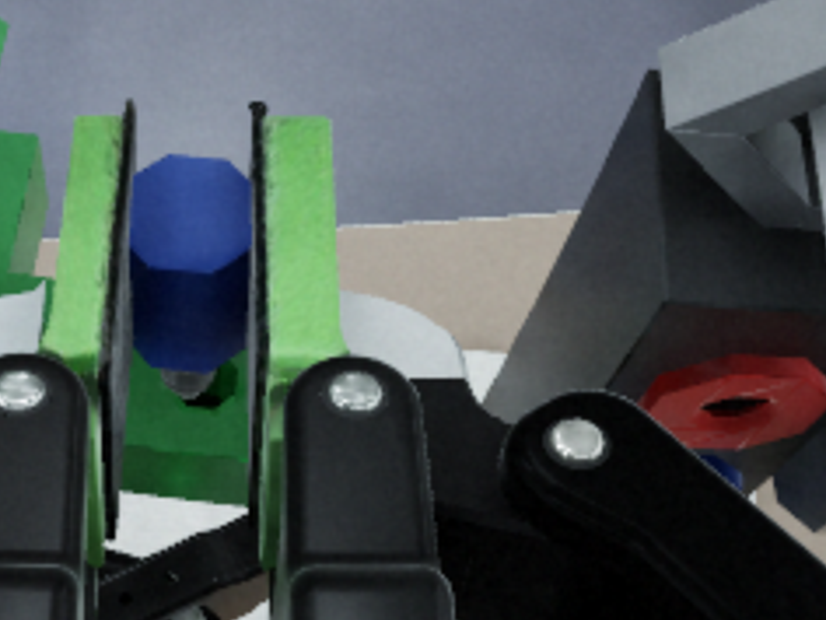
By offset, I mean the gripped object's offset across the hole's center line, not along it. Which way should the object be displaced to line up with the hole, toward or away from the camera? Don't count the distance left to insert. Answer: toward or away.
away

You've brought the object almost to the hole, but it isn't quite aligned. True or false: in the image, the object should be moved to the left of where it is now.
False

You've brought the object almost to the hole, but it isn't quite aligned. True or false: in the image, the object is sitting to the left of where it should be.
True

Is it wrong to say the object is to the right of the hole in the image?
Yes

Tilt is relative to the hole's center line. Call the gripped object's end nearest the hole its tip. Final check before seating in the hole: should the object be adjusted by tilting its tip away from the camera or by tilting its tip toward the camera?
It should be adjusted by tilting its tip 7° away from the camera.

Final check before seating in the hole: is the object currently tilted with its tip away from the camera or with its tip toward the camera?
It is tilted with its tip 7° toward the camera.
